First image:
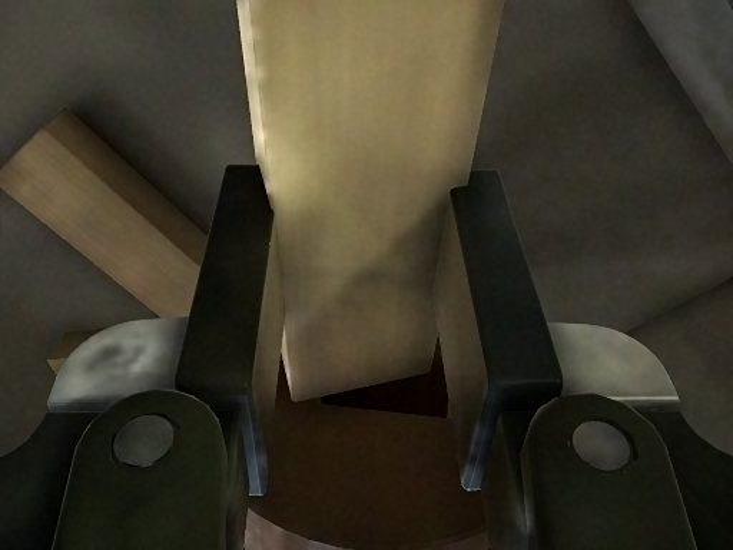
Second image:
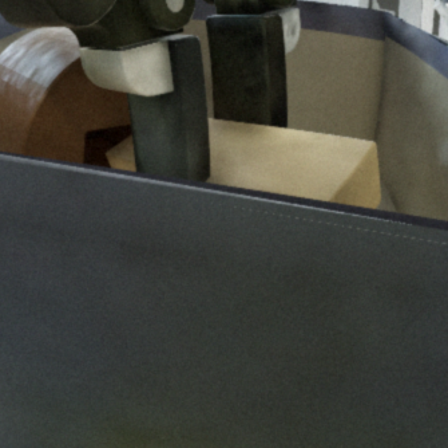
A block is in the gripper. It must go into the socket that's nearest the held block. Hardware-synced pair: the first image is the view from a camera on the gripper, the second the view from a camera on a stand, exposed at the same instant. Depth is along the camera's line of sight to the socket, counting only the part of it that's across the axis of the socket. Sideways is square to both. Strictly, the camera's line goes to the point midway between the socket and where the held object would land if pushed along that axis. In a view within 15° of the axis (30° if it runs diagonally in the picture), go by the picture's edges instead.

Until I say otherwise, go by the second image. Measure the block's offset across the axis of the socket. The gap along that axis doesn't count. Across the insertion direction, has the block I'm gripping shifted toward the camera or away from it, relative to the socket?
It has shifted away from the camera.
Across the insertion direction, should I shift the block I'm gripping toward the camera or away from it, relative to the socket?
I should shift it toward the camera.
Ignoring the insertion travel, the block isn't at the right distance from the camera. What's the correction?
Bring it closer to the camera.
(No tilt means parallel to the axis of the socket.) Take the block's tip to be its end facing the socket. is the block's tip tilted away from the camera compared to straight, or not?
yes
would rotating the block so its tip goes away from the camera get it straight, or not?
no
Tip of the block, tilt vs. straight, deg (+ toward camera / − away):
-10°
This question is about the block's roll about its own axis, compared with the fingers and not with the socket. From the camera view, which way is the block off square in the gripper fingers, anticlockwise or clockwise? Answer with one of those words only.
anticlockwise
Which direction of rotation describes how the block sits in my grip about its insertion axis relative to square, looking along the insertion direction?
Counterclockwise
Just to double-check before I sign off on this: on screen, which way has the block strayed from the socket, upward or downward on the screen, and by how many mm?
Upward, 3.5 mm
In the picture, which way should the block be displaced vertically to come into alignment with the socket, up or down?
Down
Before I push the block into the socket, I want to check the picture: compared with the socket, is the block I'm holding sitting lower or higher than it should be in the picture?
higher
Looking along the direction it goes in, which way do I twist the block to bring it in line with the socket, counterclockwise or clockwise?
Twist it 23° clockwise.
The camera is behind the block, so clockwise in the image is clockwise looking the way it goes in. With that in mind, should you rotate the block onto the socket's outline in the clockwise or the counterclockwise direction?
Rotate it in the clockwise direction.
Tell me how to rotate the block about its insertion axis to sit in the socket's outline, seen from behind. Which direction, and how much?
Clockwise, 23 degrees
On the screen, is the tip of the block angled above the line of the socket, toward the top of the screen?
No
